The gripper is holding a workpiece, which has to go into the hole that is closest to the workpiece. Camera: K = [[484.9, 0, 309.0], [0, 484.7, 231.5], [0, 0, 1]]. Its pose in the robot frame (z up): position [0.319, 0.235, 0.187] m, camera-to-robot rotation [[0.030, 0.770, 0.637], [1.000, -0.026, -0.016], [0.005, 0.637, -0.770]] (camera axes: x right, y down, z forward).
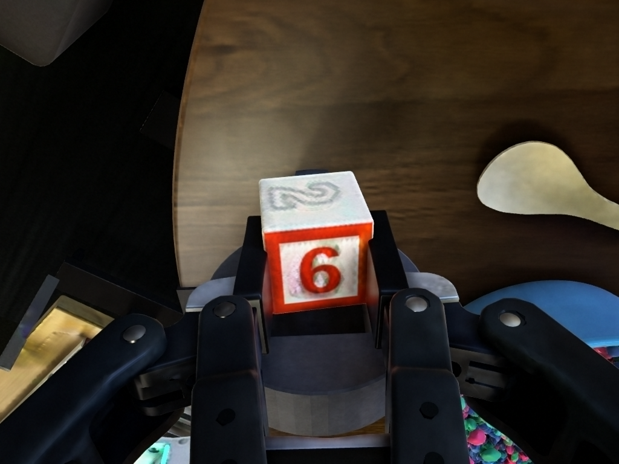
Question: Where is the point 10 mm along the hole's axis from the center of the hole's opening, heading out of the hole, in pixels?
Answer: [315, 271]

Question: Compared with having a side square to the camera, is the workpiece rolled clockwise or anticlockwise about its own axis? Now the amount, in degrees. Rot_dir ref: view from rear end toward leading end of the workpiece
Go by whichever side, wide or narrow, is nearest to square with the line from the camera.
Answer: 6.0° anticlockwise

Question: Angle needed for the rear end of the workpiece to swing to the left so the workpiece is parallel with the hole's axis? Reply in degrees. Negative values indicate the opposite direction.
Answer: 0.0

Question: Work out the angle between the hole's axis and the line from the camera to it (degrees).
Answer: 43.2

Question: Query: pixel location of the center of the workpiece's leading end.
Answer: [315, 277]

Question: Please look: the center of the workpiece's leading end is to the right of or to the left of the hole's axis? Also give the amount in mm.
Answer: 0.0 mm

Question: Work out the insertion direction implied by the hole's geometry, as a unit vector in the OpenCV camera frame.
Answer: [0.03, 0.77, 0.64]

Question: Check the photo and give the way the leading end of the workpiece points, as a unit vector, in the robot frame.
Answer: [1.00, 0.00, 0.10]

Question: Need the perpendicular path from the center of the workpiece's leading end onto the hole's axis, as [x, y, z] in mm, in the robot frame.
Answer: [0.0, 0.0, -0.4]

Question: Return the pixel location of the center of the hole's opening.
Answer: [315, 293]

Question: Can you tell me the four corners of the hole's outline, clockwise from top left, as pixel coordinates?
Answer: [267, 259], [361, 256], [372, 333], [261, 337]

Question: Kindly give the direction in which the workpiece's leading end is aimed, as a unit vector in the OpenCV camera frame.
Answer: [0.03, 0.83, 0.56]

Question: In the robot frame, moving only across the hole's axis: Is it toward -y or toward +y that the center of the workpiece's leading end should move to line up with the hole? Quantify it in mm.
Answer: 0.0 mm

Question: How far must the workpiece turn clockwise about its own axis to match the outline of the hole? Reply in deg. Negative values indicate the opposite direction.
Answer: 6.1

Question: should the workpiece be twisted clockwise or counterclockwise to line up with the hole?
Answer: clockwise

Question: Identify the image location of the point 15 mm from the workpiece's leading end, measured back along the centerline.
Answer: [313, 239]

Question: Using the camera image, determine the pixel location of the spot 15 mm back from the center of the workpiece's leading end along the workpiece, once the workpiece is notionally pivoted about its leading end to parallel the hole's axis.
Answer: [314, 242]

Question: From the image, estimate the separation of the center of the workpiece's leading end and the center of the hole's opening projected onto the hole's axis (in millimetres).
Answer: 7.5

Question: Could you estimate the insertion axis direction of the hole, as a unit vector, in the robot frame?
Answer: [1.00, 0.00, 0.00]

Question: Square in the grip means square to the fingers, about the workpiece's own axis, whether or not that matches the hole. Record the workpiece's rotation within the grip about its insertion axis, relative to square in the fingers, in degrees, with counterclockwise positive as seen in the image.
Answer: +6.2°

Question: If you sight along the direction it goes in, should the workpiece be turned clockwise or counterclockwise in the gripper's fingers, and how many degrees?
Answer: Clockwise, 6.2 degrees

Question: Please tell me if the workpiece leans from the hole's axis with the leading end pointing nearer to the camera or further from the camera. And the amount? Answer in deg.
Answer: 5.7° nearer

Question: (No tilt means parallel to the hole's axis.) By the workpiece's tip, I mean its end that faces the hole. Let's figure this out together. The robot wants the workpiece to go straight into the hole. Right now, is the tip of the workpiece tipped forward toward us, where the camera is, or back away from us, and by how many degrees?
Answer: Forward toward us, 5.7 degrees.
